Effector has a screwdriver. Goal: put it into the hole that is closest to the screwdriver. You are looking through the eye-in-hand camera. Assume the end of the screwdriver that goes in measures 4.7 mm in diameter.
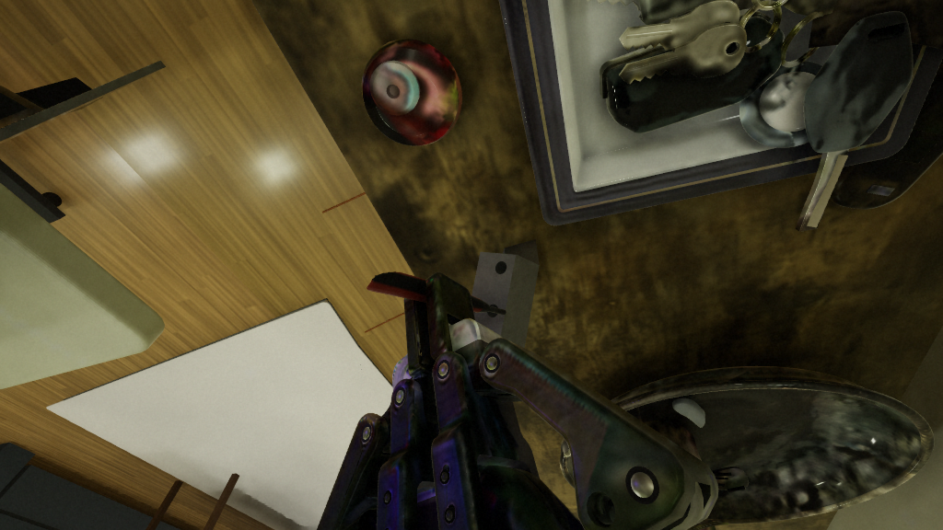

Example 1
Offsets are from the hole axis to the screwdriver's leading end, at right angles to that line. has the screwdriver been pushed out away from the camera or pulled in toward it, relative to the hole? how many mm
pulled in toward the camera, 7.0 mm
